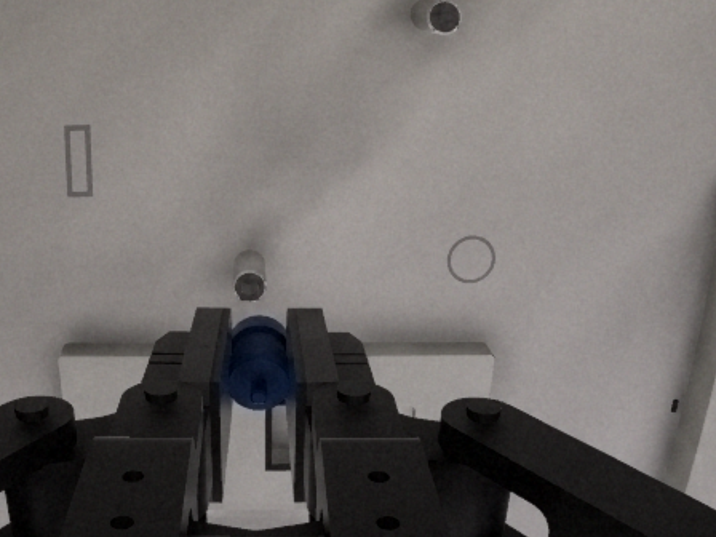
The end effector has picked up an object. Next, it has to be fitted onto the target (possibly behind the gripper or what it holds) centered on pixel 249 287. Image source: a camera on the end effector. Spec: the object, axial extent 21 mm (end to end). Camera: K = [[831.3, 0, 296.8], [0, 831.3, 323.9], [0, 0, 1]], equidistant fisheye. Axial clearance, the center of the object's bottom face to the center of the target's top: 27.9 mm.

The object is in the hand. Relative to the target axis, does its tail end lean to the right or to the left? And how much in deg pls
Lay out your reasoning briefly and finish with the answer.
Leading end at [259, 341]
20 mm back along its center line: [258, 396]
If it were straight, that would be at [261, 386]
The difference has a component of 3.1 px to the left
At about 5.53 px/mm, that's 3.1 / 5.53 = 0.6 mm
Its tail end leans asin(0.6 / 20) = 2° that way, so its leading end points to the right
Answer: Left, 2°
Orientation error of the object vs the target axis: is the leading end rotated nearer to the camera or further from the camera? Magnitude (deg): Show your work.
If it were straight, the object would be seen about 24° from end-on
It's seen about 30° from end-on
Its tail end leans 30 - 24 = 6° further from the camera, so its leading end points nearer to the camera
Answer: Nearer, 6°
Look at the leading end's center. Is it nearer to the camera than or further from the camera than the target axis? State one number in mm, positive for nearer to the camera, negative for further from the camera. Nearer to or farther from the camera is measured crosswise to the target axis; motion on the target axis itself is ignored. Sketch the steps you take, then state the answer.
Leading end at [259, 341], target at [249, 287]
Gap along the axis ≈ 27.9 mm
Pushed straight on, it lands at [257, 293]
Its miss has a component of 6.5 px further from the camera
Scale that way ≈ 4.03 px/mm
Offset = 6.5 / 4.03 = 1.6 mm
Answer: -1.6
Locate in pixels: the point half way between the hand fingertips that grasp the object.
[258, 368]
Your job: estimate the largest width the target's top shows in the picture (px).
35 px
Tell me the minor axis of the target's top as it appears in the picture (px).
32 px
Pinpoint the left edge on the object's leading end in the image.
[228, 342]
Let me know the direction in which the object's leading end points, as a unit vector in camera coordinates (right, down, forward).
[-0.03, -0.48, 0.88]
